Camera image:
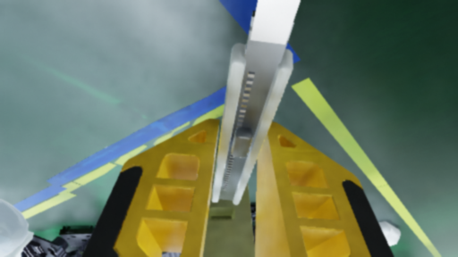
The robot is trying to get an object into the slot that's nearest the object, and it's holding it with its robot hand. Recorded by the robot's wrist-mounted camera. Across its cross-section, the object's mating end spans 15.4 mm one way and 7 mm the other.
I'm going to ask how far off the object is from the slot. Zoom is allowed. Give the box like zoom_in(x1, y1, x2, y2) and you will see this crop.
zoom_in(170, 130, 290, 250)
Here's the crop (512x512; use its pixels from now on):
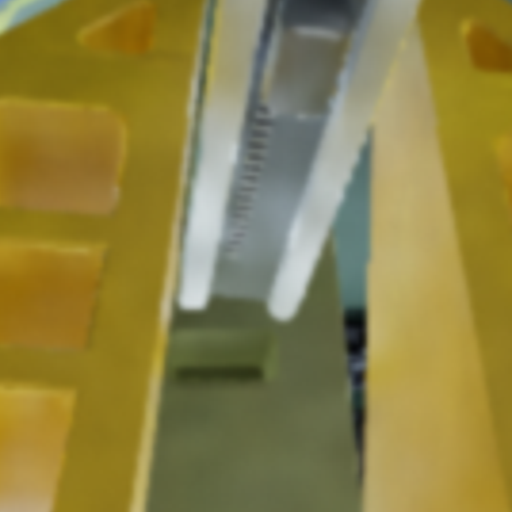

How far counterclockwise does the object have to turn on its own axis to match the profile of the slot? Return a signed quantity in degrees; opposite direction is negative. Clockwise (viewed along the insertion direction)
8

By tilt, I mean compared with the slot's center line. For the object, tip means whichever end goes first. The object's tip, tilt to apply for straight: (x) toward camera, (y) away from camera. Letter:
x

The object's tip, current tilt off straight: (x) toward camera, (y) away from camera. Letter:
y

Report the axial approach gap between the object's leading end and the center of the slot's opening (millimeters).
23.2 mm

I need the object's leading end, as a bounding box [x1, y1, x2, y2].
[176, 258, 297, 323]

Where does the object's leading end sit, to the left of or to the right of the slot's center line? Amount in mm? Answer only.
Left, 0.3 mm

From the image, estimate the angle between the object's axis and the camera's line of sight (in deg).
18°

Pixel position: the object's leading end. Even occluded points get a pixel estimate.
(237, 290)

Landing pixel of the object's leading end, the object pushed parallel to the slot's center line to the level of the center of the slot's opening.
(221, 355)

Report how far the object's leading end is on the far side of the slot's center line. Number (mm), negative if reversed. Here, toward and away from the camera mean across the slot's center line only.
-0.1

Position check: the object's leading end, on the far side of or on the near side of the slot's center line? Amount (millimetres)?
Near side, 0.1 mm

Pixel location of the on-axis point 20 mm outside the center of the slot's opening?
(237, 300)

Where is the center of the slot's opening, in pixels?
(223, 355)

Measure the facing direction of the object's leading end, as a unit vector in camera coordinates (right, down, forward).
[-0.09, 0.49, 0.87]

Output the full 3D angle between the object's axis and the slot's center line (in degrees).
6°
